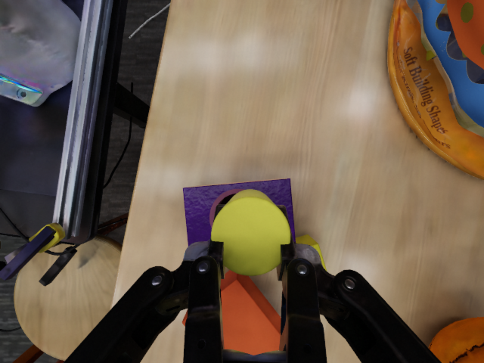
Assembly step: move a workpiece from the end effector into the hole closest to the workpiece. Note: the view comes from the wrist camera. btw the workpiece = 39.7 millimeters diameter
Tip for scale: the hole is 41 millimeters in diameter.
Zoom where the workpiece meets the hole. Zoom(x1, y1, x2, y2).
zoom(190, 140, 320, 270)
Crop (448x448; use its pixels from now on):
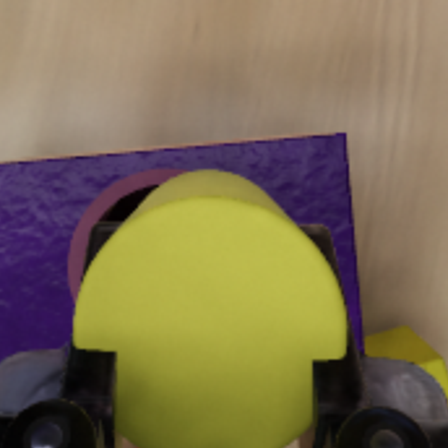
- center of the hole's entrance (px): [167, 268]
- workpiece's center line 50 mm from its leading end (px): [209, 295]
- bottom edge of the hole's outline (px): [167, 352]
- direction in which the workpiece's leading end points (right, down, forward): [0.03, -0.01, 1.00]
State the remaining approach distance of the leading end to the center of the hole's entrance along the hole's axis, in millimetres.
Hard to tell when looking along the axis: probably 0 to 3 mm. A look from the side would settle it.
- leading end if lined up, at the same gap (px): [167, 268]
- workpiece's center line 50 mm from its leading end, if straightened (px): [213, 296]
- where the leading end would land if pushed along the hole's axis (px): [208, 251]
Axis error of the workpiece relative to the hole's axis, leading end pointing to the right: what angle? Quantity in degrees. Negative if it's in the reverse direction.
1
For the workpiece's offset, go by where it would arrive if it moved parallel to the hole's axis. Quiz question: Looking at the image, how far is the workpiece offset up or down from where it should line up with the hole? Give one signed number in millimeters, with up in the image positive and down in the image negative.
+4.2 mm
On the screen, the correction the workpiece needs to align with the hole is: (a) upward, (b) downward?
(b) downward
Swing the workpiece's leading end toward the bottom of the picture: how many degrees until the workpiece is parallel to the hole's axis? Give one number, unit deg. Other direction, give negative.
0
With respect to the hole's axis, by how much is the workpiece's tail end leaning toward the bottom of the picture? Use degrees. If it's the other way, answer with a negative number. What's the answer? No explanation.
0
